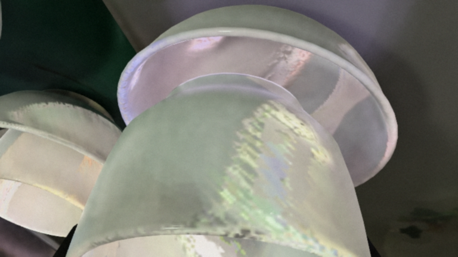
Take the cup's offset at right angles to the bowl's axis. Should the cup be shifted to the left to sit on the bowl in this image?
No

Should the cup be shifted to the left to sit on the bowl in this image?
No

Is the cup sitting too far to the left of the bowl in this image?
Yes

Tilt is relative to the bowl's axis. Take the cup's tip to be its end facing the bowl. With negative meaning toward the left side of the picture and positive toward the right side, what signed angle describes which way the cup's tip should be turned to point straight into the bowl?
+7°

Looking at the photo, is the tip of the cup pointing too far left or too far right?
It's pointing too far left.

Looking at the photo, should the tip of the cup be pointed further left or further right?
It should be pointed further right.

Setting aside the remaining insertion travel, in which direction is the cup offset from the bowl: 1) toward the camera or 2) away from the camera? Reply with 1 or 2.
1

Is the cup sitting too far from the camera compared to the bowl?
No
